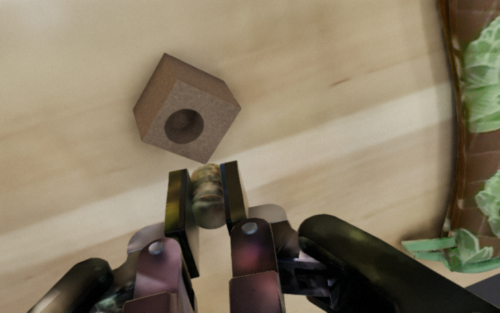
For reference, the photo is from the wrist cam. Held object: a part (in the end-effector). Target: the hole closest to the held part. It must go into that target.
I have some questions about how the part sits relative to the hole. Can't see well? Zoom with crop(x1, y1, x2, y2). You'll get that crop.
crop(90, 60, 280, 250)
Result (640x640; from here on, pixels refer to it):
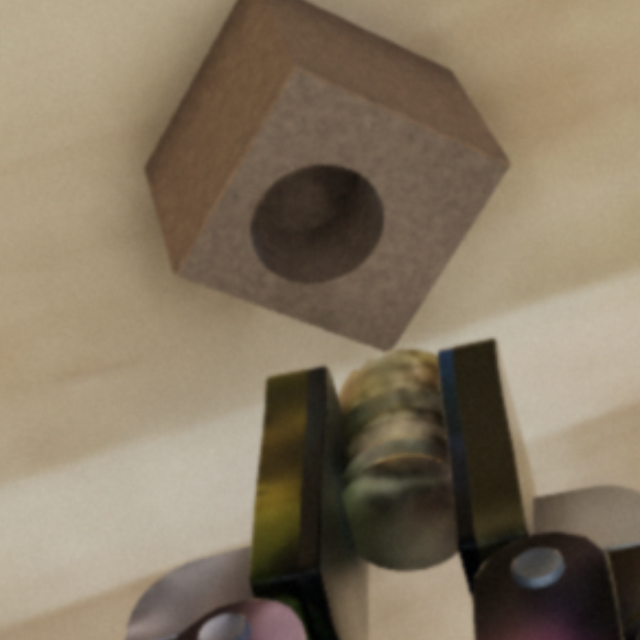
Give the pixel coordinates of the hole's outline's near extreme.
(294, 170)
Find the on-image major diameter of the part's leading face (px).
136
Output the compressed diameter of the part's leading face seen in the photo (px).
115
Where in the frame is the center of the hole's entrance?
(318, 225)
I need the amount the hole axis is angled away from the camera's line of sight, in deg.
32
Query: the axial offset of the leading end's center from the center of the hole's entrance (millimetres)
28.5
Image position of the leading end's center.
(404, 401)
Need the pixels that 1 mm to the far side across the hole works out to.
6.9
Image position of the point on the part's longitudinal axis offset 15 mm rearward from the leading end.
(408, 477)
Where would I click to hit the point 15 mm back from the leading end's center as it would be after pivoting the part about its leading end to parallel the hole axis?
(439, 482)
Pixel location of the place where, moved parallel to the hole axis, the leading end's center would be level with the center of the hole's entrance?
(348, 272)
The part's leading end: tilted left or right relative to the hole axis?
Right
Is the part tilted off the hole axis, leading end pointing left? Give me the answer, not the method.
No
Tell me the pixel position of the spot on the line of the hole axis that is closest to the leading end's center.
(371, 352)
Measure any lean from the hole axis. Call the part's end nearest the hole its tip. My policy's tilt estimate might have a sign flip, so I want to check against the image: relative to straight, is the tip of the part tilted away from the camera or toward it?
The tip is tilted away from the camera.
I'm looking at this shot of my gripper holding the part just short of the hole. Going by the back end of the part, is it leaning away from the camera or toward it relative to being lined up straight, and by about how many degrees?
Toward the camera, 8°
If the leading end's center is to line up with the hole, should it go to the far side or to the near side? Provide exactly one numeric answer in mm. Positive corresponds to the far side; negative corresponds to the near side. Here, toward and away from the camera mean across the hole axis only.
-8.3
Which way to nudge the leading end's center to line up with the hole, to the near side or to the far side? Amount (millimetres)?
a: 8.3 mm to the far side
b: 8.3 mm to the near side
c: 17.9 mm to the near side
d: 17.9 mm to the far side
b
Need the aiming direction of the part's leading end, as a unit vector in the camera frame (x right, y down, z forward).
[-0.10, -0.49, 0.87]
